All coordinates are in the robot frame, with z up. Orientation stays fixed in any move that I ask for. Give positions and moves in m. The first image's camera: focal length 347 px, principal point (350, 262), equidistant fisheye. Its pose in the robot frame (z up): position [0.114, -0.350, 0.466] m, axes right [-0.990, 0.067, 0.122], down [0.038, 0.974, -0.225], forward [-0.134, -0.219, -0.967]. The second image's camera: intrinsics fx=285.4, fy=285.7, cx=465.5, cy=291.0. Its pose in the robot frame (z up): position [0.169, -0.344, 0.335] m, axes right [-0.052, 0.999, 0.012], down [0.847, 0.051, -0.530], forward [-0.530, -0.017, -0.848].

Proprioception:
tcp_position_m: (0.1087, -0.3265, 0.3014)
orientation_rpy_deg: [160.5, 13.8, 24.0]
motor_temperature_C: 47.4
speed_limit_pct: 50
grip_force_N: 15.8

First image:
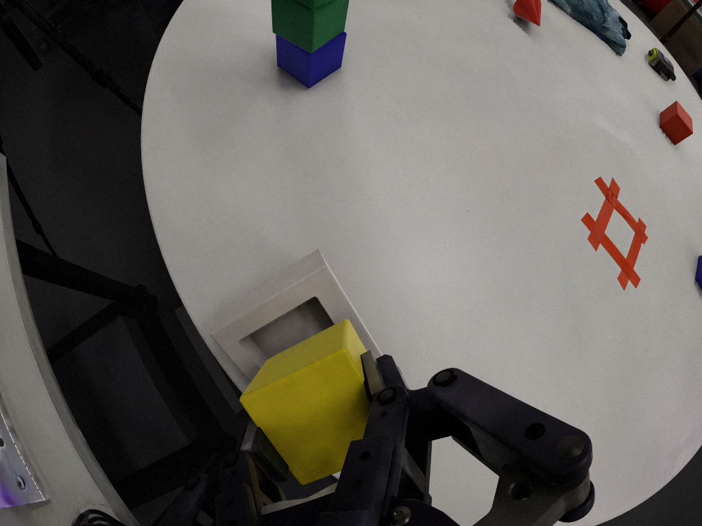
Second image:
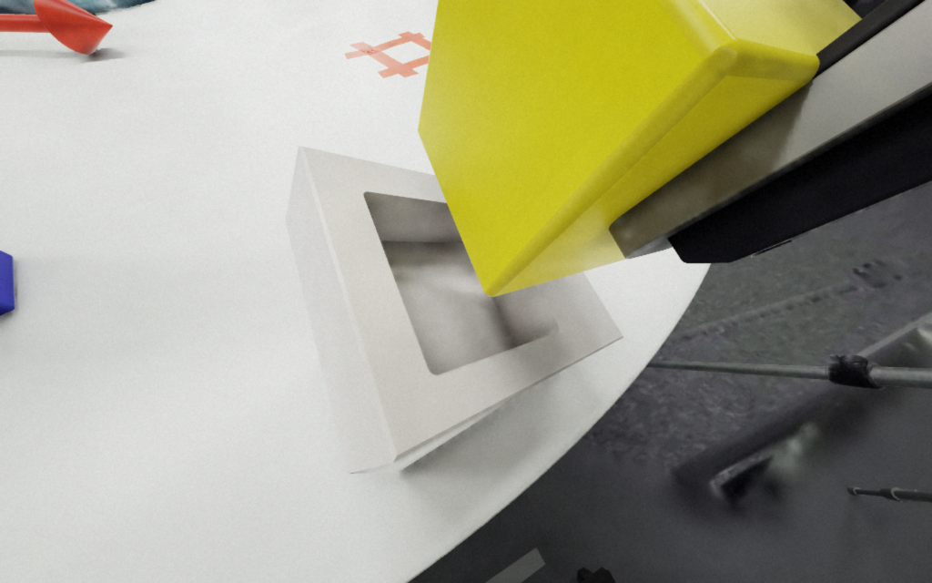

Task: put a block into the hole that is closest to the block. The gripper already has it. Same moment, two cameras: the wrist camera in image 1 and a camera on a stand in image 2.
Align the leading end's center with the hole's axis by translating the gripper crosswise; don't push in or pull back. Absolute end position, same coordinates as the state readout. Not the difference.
(0.1215, -0.3302, 0.3051)
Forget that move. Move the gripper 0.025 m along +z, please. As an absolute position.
(0.1087, -0.3265, 0.3264)
